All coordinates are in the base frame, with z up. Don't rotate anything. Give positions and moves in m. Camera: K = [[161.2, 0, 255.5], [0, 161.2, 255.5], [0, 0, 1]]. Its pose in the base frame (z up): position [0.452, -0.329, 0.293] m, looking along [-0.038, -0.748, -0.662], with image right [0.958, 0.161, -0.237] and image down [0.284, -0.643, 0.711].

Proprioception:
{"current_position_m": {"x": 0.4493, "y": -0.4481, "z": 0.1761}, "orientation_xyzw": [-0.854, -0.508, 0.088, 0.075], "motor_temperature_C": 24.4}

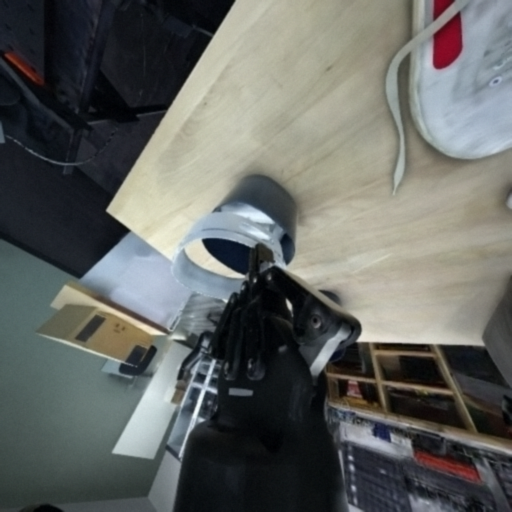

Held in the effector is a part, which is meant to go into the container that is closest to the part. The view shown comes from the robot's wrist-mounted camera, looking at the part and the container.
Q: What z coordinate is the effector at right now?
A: 0.1761 m
